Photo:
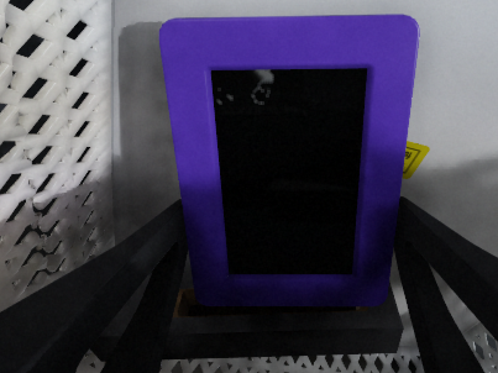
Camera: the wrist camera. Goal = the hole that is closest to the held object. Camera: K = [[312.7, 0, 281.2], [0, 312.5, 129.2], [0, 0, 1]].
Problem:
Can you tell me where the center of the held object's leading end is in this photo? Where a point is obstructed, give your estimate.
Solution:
[290, 300]

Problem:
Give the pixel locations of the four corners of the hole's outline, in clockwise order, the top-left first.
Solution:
[183, 289], [355, 283], [361, 310], [176, 316]

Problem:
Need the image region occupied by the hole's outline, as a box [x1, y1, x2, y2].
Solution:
[176, 283, 361, 316]

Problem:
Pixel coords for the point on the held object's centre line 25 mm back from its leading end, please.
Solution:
[290, 248]

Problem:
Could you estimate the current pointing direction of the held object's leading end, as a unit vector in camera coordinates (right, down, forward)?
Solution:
[0.02, 0.94, 0.33]

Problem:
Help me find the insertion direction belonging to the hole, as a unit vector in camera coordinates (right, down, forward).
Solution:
[0.08, 0.83, 0.55]

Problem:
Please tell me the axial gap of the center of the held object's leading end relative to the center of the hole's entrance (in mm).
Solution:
12.4

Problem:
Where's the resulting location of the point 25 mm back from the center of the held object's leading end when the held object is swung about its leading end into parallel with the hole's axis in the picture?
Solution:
[286, 262]

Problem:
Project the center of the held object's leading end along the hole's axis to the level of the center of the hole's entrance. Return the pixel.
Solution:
[292, 316]

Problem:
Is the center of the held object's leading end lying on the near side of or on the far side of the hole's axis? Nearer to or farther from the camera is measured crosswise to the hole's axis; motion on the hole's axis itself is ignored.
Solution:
near side

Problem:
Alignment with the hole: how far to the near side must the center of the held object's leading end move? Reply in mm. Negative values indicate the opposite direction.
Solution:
-8.9

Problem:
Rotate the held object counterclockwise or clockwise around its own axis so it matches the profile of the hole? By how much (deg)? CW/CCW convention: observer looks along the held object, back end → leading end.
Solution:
0°

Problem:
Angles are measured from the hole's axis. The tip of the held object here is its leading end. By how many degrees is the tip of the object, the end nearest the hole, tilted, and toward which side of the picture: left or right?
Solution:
5° to the left

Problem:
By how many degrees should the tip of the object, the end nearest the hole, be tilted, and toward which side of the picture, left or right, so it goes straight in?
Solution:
5° to the right

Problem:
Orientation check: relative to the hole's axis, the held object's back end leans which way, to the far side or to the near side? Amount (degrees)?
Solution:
13° to the far side

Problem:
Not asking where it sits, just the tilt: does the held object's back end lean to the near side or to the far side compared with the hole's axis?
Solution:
far side

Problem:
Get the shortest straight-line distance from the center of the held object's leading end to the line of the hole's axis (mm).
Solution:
12.8
